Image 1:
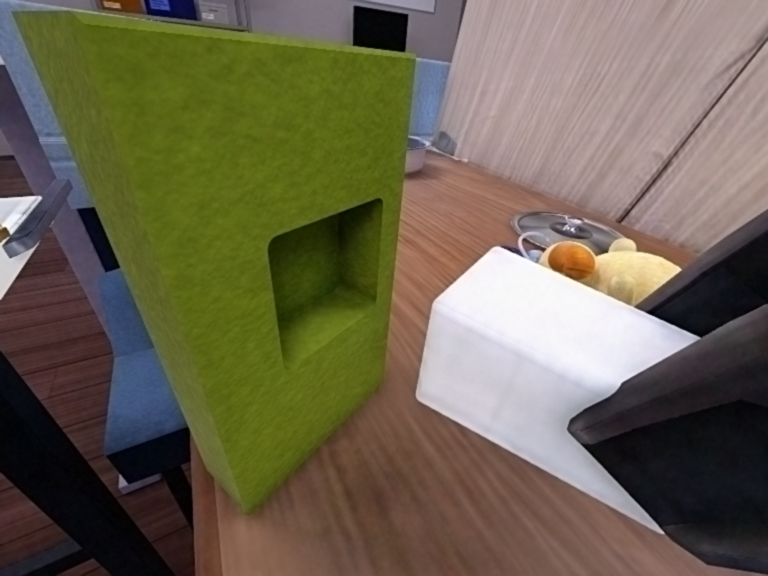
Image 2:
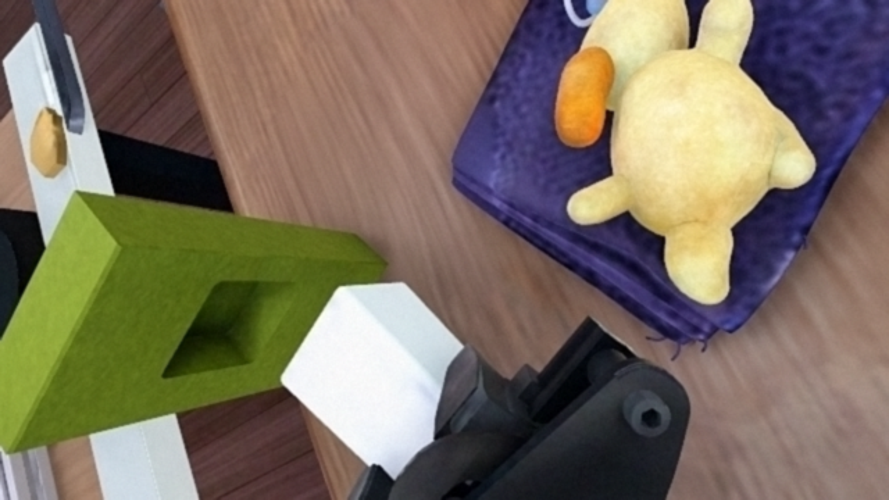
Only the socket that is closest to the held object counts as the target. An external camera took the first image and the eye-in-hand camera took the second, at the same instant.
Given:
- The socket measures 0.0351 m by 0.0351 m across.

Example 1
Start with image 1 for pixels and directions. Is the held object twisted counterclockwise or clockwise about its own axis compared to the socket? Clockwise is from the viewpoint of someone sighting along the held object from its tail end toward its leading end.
Counterclockwise
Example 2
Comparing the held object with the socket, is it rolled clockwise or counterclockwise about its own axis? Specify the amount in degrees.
Counterclockwise, 2 deg
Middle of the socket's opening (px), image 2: (237, 326)
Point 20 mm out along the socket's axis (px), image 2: (276, 372)
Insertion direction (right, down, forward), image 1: [-0.80, -0.38, 0.47]
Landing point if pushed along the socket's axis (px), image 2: (294, 275)
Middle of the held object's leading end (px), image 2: (344, 326)
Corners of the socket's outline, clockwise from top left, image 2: (216, 280), (305, 281), (254, 362), (158, 380)
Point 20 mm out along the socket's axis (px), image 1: (402, 317)
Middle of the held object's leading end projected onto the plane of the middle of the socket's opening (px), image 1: (381, 285)
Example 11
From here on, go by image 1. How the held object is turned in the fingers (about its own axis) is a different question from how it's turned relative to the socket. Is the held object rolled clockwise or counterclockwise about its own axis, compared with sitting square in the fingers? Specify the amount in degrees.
Counterclockwise, 8 deg
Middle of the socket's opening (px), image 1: (335, 282)
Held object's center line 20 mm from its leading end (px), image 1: (527, 357)
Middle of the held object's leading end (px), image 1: (454, 320)
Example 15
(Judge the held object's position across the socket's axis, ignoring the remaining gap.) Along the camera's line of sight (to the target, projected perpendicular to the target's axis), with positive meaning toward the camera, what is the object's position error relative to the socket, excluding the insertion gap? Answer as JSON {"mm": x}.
{"mm": -21.9}
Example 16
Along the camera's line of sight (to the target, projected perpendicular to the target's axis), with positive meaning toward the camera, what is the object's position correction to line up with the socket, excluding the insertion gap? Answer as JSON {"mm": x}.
{"mm": 21.9}
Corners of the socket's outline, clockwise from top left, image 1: (265, 239), (383, 196), (375, 307), (284, 373)
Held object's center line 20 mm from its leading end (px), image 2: (390, 373)
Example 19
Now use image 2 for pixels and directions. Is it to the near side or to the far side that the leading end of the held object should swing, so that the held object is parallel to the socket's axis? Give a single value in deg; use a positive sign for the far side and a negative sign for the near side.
1
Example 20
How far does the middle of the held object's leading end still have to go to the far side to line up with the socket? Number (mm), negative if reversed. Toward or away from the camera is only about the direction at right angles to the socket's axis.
1.7
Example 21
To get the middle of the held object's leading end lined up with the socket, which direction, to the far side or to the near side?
Far side
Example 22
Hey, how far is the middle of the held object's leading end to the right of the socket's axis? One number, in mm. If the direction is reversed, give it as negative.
22.3
